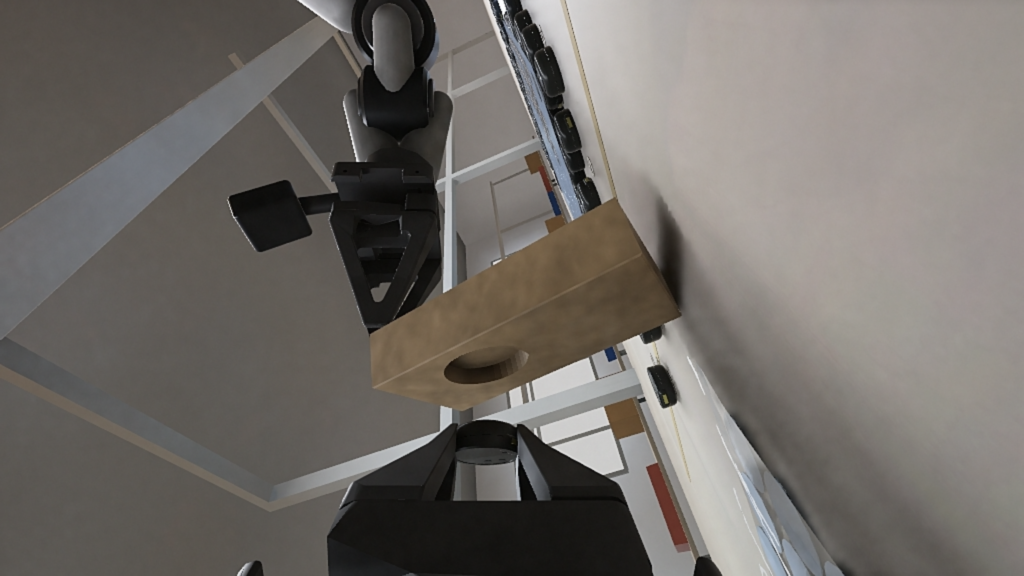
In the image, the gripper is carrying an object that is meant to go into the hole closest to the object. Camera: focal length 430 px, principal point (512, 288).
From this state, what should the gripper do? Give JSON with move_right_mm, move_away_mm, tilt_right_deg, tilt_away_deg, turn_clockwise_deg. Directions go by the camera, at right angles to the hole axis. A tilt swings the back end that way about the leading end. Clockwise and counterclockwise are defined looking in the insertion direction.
{"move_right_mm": 5.0, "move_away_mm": -20.2, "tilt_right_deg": 11, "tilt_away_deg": 2, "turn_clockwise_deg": 0}
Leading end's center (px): (486, 426)
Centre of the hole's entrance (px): (486, 366)
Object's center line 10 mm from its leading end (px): (485, 450)
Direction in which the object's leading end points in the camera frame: [-0.02, -0.82, 0.57]
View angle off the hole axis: 67°
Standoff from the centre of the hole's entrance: 18.1 mm
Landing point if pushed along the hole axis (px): (478, 386)
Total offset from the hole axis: 20.8 mm
